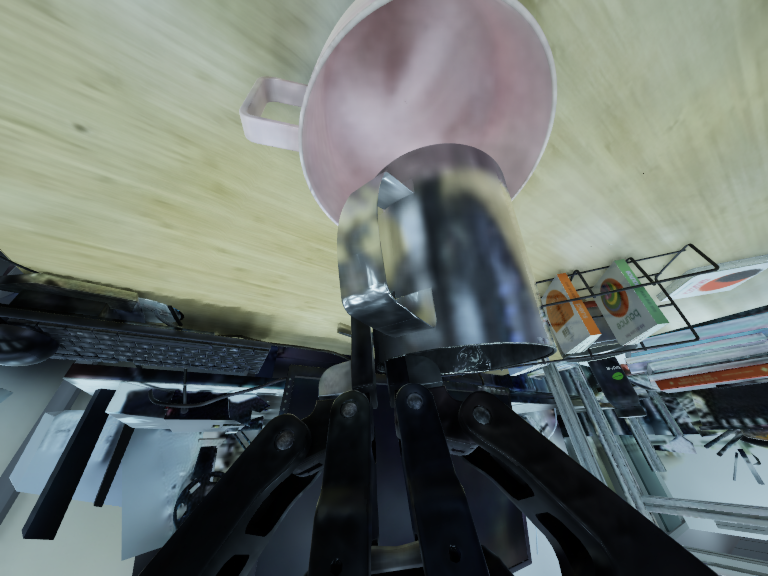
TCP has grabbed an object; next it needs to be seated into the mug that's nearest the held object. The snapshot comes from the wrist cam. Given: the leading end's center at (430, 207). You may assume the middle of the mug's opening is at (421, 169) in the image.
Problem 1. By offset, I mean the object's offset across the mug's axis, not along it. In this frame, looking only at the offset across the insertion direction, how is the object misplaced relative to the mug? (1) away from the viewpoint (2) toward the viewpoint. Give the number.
1
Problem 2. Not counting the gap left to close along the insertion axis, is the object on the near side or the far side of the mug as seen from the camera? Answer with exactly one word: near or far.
far
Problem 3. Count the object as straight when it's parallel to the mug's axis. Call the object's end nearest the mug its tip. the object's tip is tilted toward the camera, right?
yes
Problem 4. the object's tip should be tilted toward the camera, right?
no
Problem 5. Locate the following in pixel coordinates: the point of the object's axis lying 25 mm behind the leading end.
(436, 244)
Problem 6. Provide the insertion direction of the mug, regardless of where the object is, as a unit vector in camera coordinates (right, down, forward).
[-0.05, -0.84, 0.55]
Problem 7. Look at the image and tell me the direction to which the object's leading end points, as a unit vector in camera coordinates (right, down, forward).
[-0.05, -0.89, 0.45]
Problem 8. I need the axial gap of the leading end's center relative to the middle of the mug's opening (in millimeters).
12
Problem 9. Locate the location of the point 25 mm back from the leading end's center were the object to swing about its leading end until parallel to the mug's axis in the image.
(437, 240)
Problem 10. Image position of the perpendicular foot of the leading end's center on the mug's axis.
(425, 183)
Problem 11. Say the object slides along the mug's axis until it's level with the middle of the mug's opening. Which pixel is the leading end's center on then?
(427, 194)
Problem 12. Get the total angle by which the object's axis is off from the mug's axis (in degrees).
7
